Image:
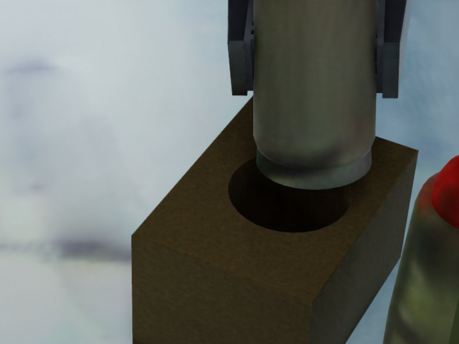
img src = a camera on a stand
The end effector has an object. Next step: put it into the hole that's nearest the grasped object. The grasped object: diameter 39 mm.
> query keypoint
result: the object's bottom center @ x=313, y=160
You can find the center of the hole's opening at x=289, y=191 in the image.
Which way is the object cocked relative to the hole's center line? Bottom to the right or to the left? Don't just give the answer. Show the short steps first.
Bottom at x=313, y=160
50 mm back along its center line: x=315, y=18
If it were straight, that would be at x=327, y=32
The difference has a component of 12.5 px to the left
At about 3.31 px/mm, that's 12.5 / 3.31 = 3.8 mm
Its back end leans asin(3.8 / 50) = 4° that way, so its bottom points to the right
=> right
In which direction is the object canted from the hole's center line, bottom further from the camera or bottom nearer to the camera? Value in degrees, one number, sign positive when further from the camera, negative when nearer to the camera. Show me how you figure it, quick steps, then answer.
Bottom at x=313, y=160
50 mm back along its center line: x=315, y=18
If it were straight, that would be at x=327, y=32
The difference has a component of 15.0 px further from the camera
At about 1.84 px/mm, that's 15.0 / 1.84 = 8.2 mm
Its back end leans asin(8.2 / 50) = 9° that way, so its bottom points nearer to the camera
=> -9
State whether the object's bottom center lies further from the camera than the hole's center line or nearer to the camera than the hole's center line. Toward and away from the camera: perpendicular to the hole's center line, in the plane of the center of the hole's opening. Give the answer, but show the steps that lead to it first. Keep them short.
Bottom at x=313, y=160, hole at x=289, y=191
Gap along the axis ≈ 11.4 mm
Pushed straight in, it lands at x=311, y=187
Its miss has a component of 6.0 px further from the camera
Scale that way ≈ 1.95 px/mm
Offset = 6.0 / 1.95 = 3.1 mm
=> further
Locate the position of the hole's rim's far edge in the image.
x=293, y=152
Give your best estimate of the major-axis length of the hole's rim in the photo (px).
124 px
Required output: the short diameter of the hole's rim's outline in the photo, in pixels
80 px
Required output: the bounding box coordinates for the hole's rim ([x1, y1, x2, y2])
[228, 152, 351, 232]
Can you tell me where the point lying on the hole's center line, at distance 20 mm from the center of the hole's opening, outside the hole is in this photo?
x=294, y=143
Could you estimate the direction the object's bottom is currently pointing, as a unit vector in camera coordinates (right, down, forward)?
[0.04, 0.84, 0.53]
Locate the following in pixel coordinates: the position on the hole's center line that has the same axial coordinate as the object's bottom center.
x=292, y=164
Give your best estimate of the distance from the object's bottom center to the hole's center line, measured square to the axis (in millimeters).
7.5 mm
